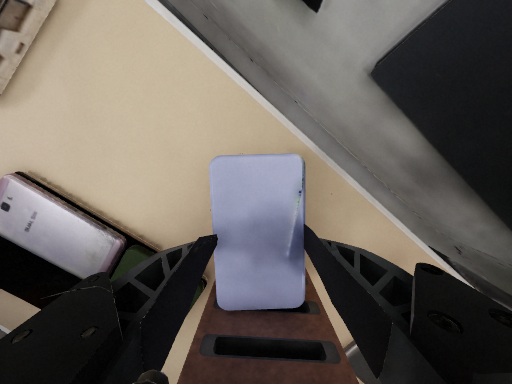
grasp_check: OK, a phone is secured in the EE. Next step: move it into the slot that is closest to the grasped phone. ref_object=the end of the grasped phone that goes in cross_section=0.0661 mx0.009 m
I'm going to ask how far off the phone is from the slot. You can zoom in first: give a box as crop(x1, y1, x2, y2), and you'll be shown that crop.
crop(110, 120, 370, 380)
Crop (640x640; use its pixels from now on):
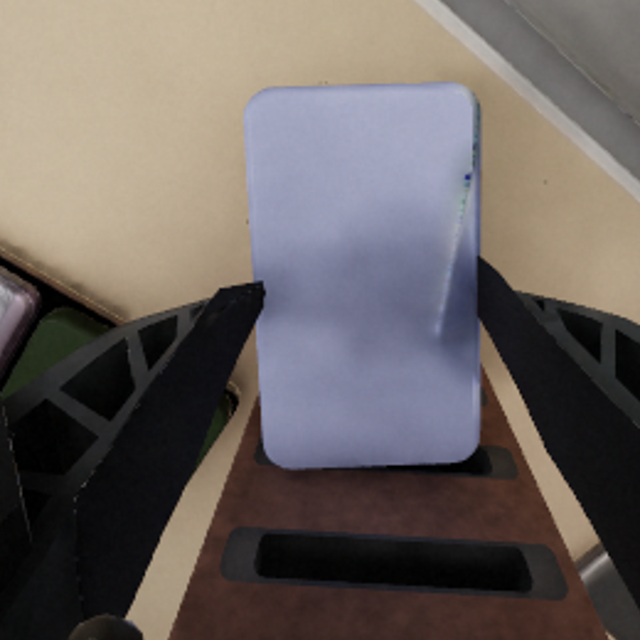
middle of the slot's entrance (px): [385, 455]
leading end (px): [371, 459]
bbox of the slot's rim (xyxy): [280, 438, 491, 474]
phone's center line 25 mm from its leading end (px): [369, 383]
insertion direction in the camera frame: [-0.06, 0.98, 0.17]
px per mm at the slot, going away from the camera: 2.5
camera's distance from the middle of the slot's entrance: 16.1 cm
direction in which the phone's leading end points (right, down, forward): [0.03, 0.99, 0.11]
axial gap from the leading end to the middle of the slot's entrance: 2 mm
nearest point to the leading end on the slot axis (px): [386, 449]
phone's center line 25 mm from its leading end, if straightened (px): [377, 386]
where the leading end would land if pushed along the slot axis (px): [371, 465]

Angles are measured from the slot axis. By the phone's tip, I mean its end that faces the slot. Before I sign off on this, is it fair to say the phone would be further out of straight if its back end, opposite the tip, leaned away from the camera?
Yes

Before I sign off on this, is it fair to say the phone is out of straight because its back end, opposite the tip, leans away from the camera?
Yes

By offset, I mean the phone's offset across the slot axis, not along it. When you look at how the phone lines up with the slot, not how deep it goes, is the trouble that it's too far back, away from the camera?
No

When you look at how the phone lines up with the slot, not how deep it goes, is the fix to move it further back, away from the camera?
Yes

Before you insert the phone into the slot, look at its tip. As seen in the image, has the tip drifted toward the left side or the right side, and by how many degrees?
The right side, 5 degrees

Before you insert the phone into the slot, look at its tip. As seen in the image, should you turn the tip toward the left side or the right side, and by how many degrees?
The left side, 5 degrees
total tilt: 6°
